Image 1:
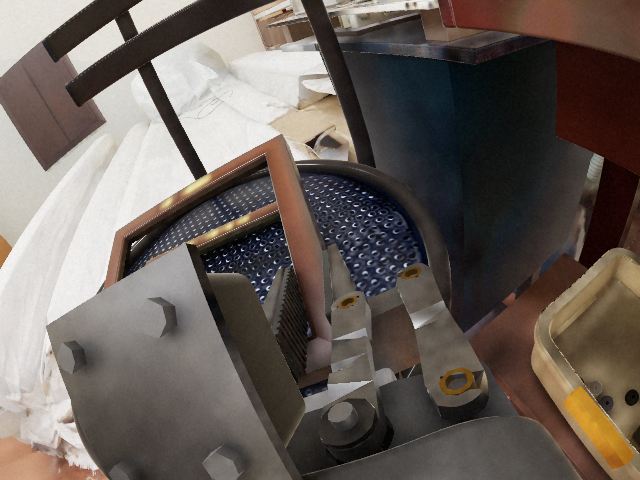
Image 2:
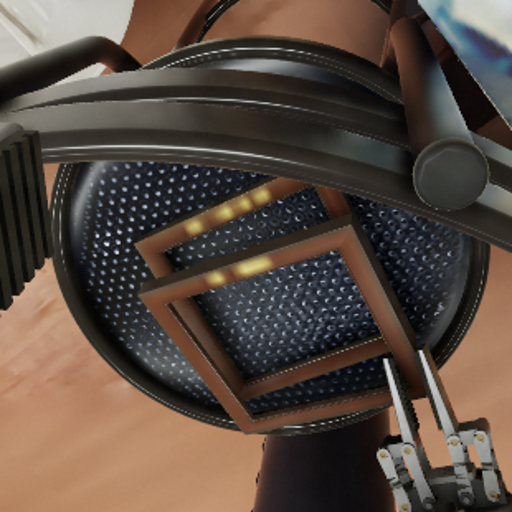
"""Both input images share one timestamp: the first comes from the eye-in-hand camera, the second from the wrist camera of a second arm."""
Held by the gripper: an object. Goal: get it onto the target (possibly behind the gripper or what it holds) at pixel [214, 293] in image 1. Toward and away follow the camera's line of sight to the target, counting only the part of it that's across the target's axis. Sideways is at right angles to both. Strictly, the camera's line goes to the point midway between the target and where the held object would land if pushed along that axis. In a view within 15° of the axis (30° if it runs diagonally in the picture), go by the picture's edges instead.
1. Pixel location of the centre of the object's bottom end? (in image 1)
(197, 281)
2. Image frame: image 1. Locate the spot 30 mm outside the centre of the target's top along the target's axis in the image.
(193, 268)
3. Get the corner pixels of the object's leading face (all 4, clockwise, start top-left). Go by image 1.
(125, 240), (289, 146), (367, 363), (108, 437)
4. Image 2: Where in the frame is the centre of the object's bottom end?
(291, 333)
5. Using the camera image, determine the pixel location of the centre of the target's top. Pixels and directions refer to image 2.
(275, 293)
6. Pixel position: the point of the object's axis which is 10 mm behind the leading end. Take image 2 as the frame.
(290, 342)
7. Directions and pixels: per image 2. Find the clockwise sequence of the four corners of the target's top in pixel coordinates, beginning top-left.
(132, 243), (325, 155), (416, 343), (236, 404)
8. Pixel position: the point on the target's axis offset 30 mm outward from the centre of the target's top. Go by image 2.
(271, 312)
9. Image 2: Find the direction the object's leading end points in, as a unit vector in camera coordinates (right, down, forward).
[0.14, -0.62, 0.77]
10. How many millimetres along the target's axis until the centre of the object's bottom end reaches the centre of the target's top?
34.7 mm
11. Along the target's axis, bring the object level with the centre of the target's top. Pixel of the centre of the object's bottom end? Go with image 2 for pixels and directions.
(295, 311)
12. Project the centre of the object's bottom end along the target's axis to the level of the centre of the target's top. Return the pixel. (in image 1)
(223, 311)
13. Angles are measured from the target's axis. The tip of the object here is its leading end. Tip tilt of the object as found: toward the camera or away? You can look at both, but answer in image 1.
As found, the tip is tilted 5.9° away from the camera.
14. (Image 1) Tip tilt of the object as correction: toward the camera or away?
As correction, the tip should be tilted 5.9° toward the camera.
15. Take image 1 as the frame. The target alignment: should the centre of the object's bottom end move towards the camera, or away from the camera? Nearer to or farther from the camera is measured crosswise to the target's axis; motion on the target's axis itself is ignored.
away
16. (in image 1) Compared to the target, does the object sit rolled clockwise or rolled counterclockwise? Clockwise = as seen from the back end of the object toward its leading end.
clockwise
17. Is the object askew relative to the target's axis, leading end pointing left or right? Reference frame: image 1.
right
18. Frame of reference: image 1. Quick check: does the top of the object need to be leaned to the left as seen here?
No.
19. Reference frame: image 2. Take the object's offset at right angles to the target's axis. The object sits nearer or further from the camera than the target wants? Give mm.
Further, 13.5 mm.
